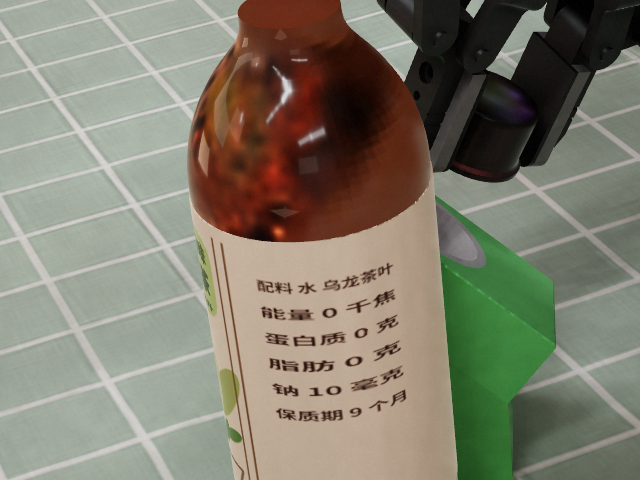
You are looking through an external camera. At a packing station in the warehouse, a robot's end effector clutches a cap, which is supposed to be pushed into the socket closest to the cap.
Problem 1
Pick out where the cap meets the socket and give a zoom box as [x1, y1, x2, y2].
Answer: [280, 60, 560, 340]
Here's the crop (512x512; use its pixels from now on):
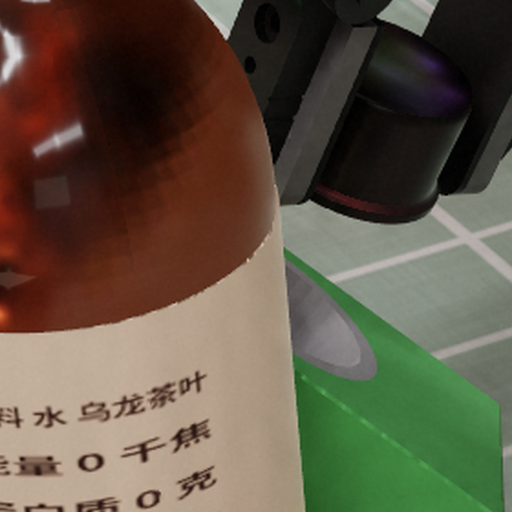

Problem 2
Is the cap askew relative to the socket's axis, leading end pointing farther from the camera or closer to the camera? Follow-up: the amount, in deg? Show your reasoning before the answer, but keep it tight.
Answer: If it were straight, the cap would be seen about 76° from end-on
It's seen about 62° from end-on
Its rear end leans 76 - 62 = 14° closer to the camera, so its leading end points farther from the camera
=> Farther, 14 deg

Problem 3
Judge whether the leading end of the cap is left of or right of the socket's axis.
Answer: Left

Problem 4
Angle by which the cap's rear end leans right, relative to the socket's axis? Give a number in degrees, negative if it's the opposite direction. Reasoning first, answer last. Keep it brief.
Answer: Leading end at (342, 164)
20 mm back along its center line: (389, 66)
If it were straight, that would be at (416, 72)
The difference has a component of 24.0 px left
At about 6.07 px/mm, that's 24.0 / 6.07 = 4.0 mm
Its rear end leans asin(4.0 / 20) = 12° that way, so its leading end points right
=> -12

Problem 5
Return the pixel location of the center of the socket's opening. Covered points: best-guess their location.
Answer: (276, 295)

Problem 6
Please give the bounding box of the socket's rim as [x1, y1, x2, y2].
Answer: [191, 226, 361, 366]

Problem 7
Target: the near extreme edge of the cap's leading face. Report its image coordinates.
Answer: (316, 204)

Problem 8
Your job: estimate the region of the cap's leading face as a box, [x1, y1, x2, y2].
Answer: [250, 104, 434, 225]

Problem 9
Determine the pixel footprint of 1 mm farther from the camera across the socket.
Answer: 1.7

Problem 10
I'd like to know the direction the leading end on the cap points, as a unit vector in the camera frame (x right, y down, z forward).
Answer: [-0.34, 0.77, 0.54]

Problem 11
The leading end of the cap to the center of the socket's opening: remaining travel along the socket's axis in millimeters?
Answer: 24.1 mm

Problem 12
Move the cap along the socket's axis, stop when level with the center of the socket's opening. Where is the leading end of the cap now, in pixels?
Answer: (256, 271)

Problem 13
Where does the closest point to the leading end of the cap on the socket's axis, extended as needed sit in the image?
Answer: (363, 187)
